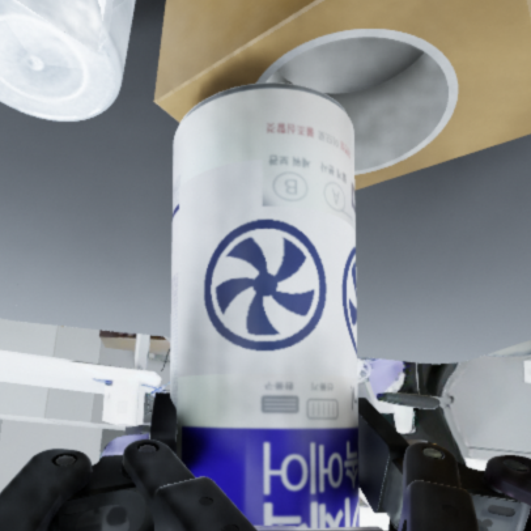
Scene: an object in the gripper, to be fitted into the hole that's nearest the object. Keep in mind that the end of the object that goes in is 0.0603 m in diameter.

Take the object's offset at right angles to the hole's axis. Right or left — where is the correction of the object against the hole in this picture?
Right
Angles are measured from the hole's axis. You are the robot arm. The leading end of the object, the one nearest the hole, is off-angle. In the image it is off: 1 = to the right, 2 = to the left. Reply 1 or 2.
2
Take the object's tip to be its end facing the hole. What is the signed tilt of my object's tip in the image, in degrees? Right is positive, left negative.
-3°
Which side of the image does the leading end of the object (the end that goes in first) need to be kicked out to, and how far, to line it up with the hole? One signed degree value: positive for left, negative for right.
-3°
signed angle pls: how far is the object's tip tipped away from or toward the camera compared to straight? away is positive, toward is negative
-6°
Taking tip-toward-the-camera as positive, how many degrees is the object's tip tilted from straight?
6 degrees
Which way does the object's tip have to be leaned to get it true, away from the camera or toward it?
Away
